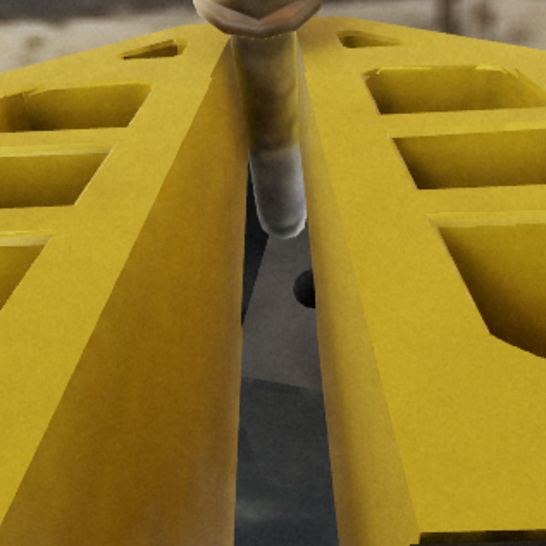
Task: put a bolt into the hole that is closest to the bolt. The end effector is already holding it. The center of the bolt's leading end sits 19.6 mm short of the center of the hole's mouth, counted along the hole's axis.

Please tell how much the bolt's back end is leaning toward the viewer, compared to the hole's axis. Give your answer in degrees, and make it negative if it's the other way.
16

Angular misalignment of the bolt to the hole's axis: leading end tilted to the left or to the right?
left

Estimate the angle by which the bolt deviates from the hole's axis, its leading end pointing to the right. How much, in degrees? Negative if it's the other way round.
-3

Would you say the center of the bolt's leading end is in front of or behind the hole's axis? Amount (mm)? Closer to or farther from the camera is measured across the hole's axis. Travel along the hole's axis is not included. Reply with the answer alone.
2 mm in front

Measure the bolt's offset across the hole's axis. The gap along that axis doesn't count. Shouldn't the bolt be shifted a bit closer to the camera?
No

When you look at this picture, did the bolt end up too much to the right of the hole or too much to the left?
left

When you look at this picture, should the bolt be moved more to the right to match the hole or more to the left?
right
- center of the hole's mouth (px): (316, 288)
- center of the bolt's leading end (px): (282, 216)
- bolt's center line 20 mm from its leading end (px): (274, 140)
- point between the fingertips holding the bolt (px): (269, 68)
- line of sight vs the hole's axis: 35 deg
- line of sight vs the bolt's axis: 23 deg
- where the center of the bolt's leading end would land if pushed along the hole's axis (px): (303, 307)
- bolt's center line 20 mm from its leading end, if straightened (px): (255, 103)
